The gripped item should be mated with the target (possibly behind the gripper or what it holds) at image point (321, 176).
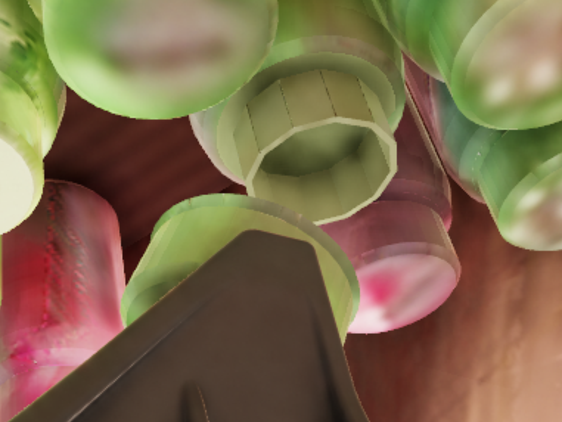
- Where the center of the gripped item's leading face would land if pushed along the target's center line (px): [227, 172]
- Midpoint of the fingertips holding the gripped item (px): [217, 301]
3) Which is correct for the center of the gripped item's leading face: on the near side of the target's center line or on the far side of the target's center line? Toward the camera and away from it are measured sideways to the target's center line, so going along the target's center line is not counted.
Near side
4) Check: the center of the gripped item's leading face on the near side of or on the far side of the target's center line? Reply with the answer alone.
Near side
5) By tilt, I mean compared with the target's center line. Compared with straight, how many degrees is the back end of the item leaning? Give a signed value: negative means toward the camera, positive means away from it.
-13.0°
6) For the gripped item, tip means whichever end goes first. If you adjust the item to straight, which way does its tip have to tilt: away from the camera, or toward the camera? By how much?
Toward the camera, 13.0 degrees
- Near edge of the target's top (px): [310, 121]
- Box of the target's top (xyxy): [245, 118, 397, 226]
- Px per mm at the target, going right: 5.0
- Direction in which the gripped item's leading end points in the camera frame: [0.32, -0.71, 0.63]
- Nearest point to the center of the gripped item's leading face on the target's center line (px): [354, 278]
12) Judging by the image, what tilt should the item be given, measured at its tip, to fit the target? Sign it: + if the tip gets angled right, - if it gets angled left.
-25.4°
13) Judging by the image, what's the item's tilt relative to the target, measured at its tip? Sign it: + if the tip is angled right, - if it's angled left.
25.4°
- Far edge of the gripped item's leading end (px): [266, 348]
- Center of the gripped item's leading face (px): [251, 278]
